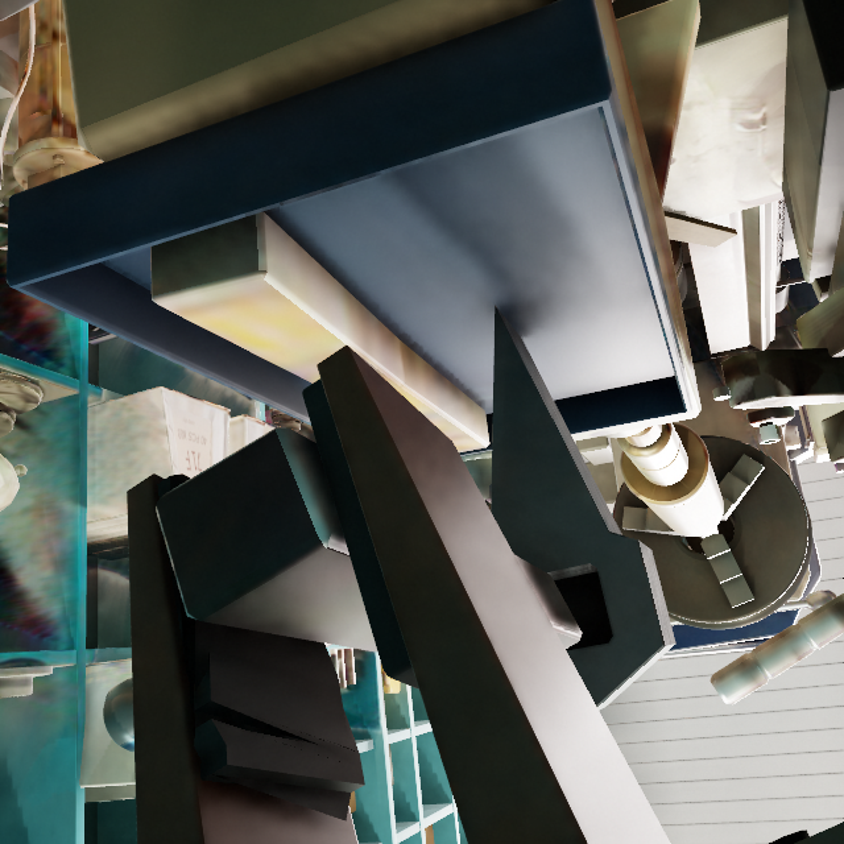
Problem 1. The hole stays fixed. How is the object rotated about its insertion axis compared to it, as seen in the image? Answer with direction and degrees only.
counterclockwise 18 degrees
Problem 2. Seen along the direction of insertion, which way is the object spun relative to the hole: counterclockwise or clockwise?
It's spun counterclockwise.
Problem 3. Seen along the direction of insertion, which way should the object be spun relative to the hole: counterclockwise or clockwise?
It should be spun clockwise.
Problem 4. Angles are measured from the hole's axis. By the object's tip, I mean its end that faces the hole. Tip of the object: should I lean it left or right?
Left.
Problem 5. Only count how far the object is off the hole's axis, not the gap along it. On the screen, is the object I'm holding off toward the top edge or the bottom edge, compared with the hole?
bottom
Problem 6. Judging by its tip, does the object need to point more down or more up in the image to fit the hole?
up
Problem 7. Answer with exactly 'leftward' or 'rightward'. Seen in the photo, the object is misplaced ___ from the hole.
leftward
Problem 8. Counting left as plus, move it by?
-5 mm
